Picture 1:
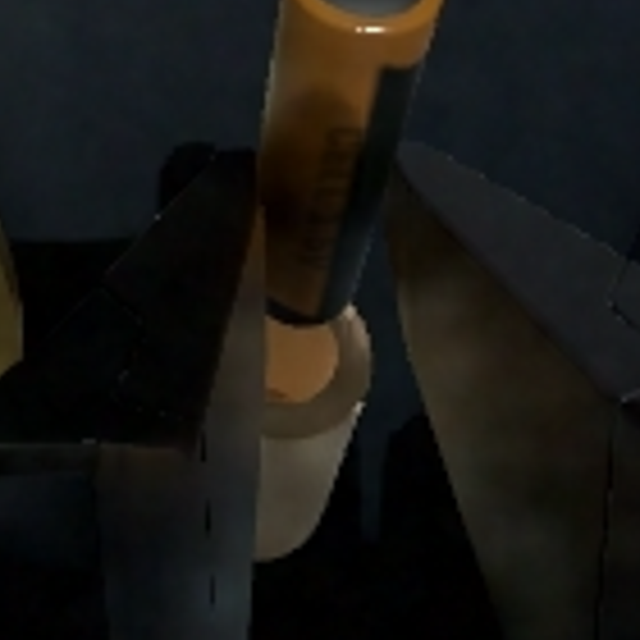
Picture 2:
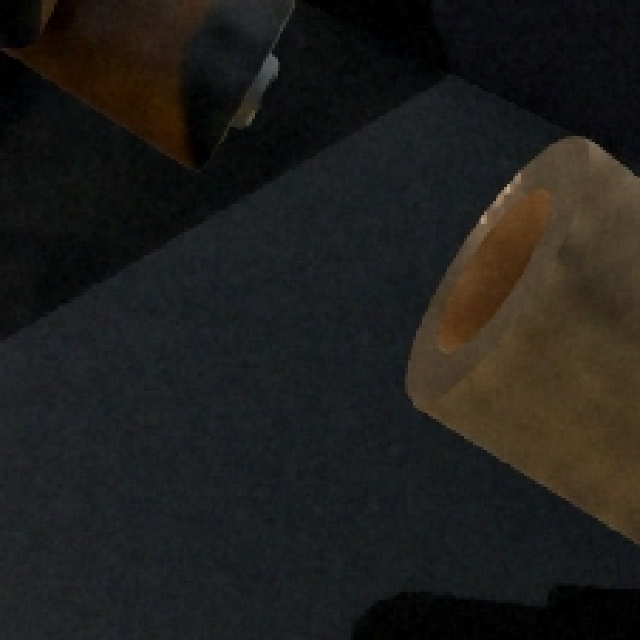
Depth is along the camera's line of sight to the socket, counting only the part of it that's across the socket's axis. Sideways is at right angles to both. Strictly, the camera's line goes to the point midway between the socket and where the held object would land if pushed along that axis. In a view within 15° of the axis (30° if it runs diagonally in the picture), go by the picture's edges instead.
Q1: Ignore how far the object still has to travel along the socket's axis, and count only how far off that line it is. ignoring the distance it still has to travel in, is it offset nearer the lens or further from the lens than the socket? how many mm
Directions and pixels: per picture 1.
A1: nearer the lens, 2 mm
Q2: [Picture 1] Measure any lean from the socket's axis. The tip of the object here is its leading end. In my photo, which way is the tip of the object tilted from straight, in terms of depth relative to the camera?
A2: Toward the camera
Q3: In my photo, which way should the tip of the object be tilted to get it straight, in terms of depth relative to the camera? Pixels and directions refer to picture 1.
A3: Away from the camera
